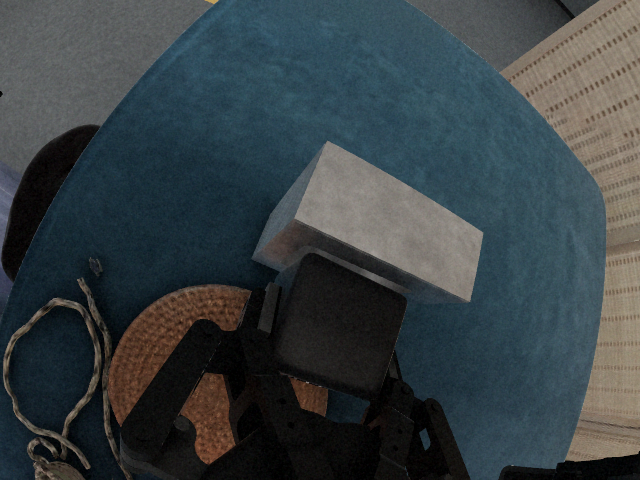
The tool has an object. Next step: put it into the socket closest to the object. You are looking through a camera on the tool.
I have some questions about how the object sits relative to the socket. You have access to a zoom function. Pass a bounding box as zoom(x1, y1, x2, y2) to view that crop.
zoom(220, 190, 430, 400)
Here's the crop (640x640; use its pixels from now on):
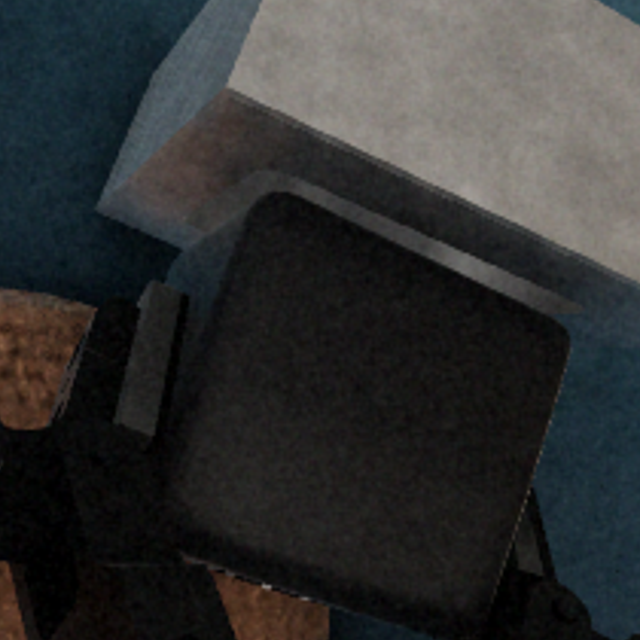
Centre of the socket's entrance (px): (358, 260)
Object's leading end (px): (355, 276)
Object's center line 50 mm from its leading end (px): (265, 541)
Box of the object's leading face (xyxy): [177, 177, 576, 341]
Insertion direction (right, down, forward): [0.34, -0.90, 0.29]
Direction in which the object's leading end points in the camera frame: [0.32, -0.88, 0.36]
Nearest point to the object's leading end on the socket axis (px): (353, 275)
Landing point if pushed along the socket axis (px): (360, 261)
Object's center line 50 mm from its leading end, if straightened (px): (260, 538)
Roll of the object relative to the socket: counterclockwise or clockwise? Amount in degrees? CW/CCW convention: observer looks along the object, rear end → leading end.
0°
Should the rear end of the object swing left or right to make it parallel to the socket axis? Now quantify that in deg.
Left, 1°
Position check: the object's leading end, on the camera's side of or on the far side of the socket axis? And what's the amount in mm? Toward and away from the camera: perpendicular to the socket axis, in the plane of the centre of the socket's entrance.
Can't tell exactly from this view: somewhere between 6 mm to the camera's side and 5 mm to the far side. I'd look again from closer, or from another side.
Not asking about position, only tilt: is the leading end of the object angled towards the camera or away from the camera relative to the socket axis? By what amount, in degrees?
Away, 4°
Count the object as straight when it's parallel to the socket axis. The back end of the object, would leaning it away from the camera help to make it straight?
Yes
